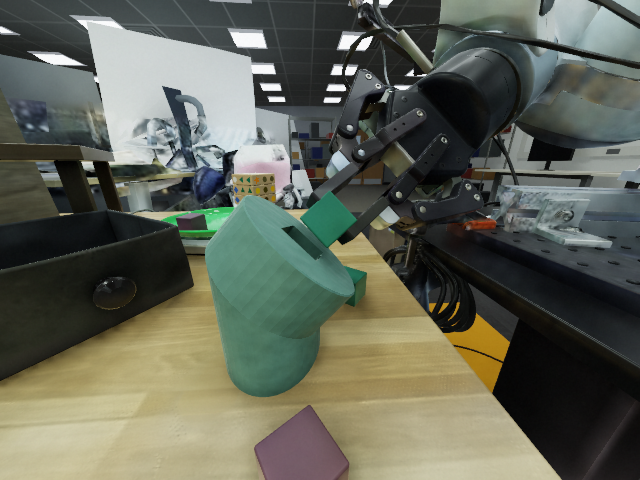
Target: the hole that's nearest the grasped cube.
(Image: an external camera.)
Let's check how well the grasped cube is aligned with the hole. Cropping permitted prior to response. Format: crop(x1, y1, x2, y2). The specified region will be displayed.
crop(260, 170, 370, 280)
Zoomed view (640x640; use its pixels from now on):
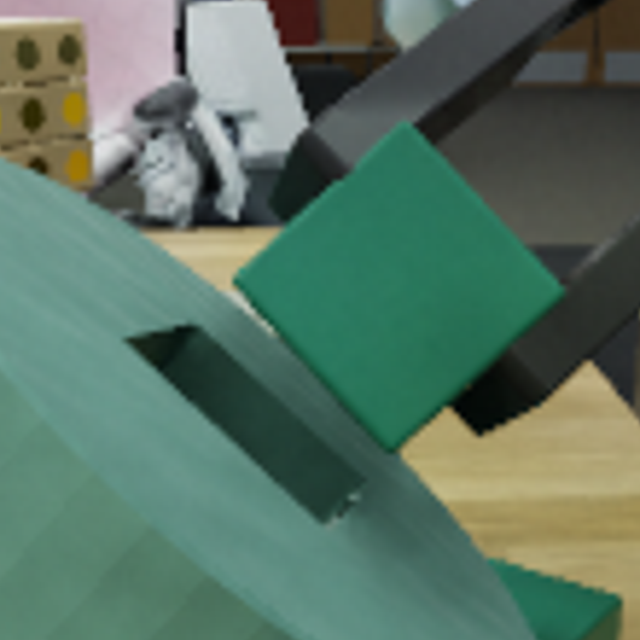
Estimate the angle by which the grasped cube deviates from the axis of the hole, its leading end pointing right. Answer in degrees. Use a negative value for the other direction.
-6
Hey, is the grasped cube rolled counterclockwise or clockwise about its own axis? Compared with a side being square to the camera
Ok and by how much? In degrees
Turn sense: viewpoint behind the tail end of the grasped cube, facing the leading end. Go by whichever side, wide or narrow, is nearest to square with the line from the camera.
clockwise, 4°
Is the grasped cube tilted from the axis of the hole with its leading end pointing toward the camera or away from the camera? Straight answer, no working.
toward
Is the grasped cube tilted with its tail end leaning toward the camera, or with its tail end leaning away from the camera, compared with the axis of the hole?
away
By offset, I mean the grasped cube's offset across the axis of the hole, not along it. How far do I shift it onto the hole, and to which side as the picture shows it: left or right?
2 mm to the left
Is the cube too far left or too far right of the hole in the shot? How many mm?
Right, 2 mm
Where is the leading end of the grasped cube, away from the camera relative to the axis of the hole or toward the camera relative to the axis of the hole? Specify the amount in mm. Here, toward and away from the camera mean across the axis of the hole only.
Hard to tell from this view: probably between 2 mm toward and 10 mm away. I'd look again from closer, or from another side.
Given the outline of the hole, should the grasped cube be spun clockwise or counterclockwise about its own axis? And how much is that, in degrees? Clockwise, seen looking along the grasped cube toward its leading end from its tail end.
counterclockwise, 1°
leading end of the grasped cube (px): (313,374)
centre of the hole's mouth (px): (256,416)
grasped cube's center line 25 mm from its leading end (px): (474,226)
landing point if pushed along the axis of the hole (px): (270,421)
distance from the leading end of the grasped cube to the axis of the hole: 3 mm
